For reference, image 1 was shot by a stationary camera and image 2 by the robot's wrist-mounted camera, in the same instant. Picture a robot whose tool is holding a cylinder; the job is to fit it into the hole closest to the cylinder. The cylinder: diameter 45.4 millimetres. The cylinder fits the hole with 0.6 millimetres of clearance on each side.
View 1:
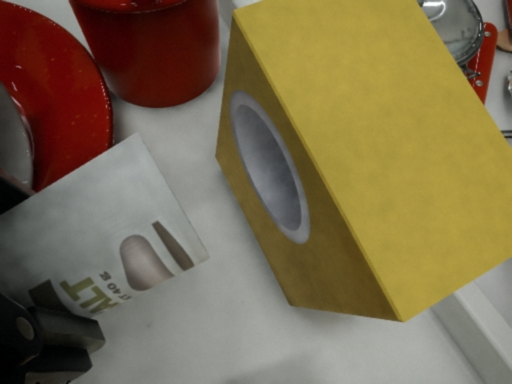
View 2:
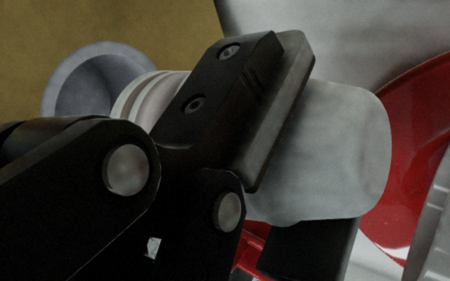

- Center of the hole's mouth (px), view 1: [265, 169]
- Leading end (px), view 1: [175, 195]
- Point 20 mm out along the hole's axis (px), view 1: [212, 193]
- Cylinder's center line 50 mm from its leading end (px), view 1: [24, 279]
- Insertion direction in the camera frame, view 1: [0.88, -0.41, 0.24]
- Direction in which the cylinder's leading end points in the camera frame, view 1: [0.85, -0.49, 0.18]
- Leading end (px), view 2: [164, 139]
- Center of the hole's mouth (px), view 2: [113, 115]
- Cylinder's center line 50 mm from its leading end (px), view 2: [297, 148]
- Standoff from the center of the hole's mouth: 31.5 mm
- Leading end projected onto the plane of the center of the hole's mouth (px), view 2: [112, 127]
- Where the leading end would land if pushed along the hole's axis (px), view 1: [262, 157]
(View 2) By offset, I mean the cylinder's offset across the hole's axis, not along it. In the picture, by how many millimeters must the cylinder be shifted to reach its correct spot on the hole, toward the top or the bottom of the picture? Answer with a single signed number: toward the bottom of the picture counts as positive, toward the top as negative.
-4.7 mm
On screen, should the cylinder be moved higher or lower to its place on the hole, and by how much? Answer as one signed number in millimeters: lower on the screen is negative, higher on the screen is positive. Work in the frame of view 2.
+4.7 mm
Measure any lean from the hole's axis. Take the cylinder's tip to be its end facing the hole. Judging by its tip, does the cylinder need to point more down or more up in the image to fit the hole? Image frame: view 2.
up
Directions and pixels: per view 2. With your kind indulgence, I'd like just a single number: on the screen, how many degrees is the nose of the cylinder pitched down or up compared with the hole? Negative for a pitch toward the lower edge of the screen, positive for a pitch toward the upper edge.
-6°
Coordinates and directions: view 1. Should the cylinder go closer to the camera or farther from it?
Farther
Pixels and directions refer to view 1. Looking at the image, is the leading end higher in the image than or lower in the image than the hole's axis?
Higher
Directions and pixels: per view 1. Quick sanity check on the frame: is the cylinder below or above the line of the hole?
Above
